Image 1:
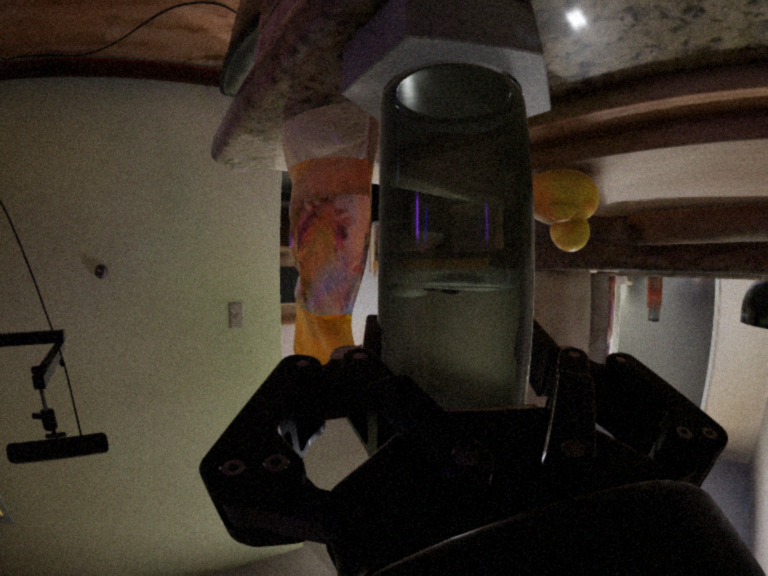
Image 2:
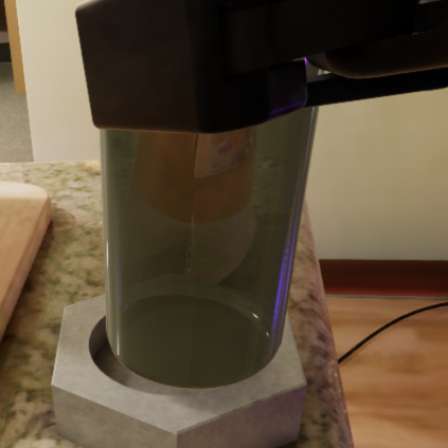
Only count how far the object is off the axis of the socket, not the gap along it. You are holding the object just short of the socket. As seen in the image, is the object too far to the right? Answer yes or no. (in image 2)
Yes
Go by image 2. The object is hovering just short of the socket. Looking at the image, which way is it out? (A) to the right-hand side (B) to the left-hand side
A
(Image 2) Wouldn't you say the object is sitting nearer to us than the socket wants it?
Yes
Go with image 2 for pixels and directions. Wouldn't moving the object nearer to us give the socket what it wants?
No
